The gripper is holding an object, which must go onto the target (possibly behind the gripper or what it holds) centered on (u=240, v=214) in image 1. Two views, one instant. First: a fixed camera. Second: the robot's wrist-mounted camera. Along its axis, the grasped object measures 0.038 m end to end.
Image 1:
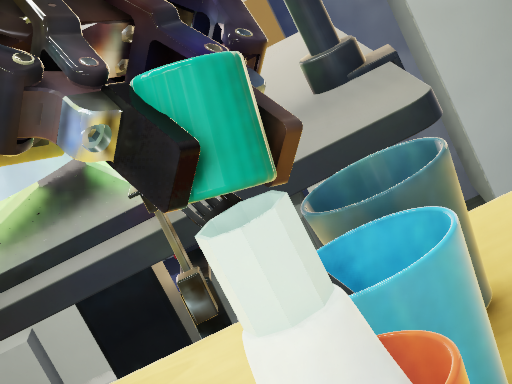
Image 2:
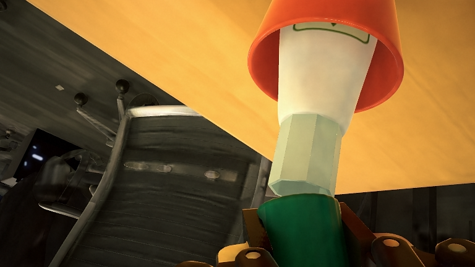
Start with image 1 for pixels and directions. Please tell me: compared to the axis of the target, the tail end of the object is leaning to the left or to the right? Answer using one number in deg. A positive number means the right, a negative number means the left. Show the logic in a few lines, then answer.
Leading end at (219, 195)
30 mm back along its center line: (192, 93)
If it were straight, that would be at (171, 101)
The difference has a component of 22.6 px to the right
At about 3.54 px/mm, that's 22.6 / 3.54 = 6.4 mm
Its tail end leans asin(6.4 / 30) = 12° that way, so its leading end points to the left
Answer: 12
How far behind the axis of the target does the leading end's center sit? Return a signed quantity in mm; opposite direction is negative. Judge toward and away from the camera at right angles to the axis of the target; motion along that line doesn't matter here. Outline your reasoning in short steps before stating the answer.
Image 1: leading end at (219, 195), target at (240, 214)
Image 2: leading end at (297, 205), target at (300, 192)
Let g be the gap along the axis, d the offset away from image 1's camera, and s the offset to the right in image 1
s ≈ -2.7 mm
In image 1 it looks 7.6 mm out along the axis: 0.97 g + 0.23 d = 7.6
In image 2 it looks -0.5 mm across the axis (right is positive): 0.69 d + 0.72 s = -0.5
Solving: g = 7.3 mm, d = 2.1 mm
Answer: 2.1
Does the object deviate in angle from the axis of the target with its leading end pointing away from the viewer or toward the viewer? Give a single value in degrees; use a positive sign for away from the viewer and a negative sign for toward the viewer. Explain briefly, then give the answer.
If it were straight, the object would be seen about 78° from end-on
It's seen about 89° from end-on
Its tail end leans 89 - 78 = 11° away from the viewer, so its leading end points toward the viewer
Answer: -11
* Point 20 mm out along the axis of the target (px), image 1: (208, 152)
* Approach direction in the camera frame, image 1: [0.44, 0.87, 0.22]
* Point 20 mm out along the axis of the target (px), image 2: (292, 237)
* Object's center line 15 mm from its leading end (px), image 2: (302, 241)
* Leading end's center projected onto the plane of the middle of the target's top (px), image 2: (299, 189)
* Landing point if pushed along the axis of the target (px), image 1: (231, 217)
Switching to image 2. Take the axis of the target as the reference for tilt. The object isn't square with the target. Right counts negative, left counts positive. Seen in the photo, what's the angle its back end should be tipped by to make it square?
17°
